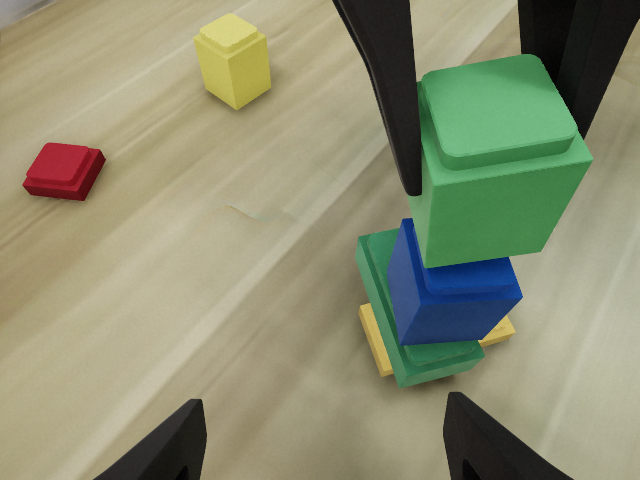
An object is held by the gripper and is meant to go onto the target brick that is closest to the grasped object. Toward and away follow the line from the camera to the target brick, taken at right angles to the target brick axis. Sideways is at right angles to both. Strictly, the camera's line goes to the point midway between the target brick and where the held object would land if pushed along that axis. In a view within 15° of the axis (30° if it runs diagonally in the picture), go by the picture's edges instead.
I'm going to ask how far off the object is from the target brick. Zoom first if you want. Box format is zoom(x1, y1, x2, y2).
zoom(340, 60, 610, 330)
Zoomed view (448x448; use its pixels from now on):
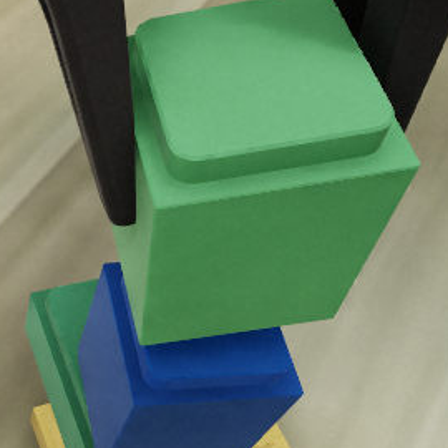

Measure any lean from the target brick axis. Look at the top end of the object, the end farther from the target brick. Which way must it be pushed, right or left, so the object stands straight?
Right

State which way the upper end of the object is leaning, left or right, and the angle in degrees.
Left, 7 degrees

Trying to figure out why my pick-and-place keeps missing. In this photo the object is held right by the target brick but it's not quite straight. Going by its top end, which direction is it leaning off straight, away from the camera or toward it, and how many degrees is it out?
Toward the camera, 6°

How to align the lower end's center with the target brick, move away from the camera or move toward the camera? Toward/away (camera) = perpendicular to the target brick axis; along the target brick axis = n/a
toward

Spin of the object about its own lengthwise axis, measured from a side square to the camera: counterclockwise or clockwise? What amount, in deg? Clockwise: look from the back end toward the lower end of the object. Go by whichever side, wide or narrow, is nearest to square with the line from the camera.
counterclockwise, 25°
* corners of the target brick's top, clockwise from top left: (122, 258), (254, 251), (297, 371), (151, 381)
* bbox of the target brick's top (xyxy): [122, 251, 297, 381]
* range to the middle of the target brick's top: 14.3 cm
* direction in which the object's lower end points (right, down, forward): [0.15, 0.51, 0.85]
